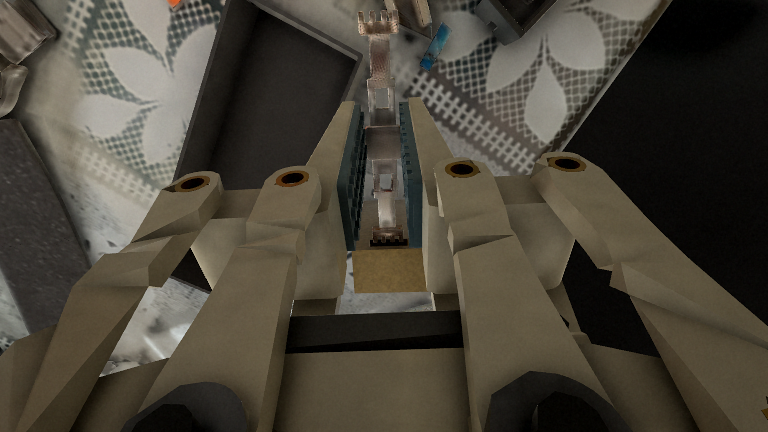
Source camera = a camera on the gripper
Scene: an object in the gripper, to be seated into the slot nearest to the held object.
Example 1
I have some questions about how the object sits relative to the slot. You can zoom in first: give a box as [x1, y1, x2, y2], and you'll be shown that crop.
[340, 150, 460, 270]
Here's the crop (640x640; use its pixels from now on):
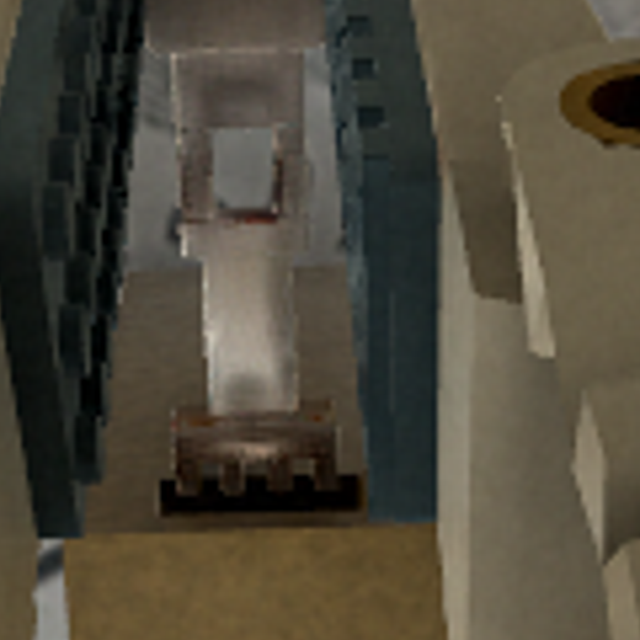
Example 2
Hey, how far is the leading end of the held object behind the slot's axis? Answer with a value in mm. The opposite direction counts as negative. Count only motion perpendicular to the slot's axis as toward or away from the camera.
0
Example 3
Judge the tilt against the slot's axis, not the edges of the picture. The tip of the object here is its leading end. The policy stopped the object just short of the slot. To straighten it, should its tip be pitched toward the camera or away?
Its tip should be pitched toward the camera.
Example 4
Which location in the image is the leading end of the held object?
(257, 484)
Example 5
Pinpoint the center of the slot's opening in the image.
(259, 493)
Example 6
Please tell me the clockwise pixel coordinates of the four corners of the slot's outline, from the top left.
(157, 478), (360, 472), (366, 509), (153, 515)
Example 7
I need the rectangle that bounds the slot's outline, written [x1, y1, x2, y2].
[153, 472, 366, 515]
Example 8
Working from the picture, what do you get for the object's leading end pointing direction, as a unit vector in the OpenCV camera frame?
[0.04, 0.90, 0.43]
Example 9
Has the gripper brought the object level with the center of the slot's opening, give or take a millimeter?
Yes
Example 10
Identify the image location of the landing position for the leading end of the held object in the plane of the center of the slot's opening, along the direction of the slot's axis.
(257, 494)
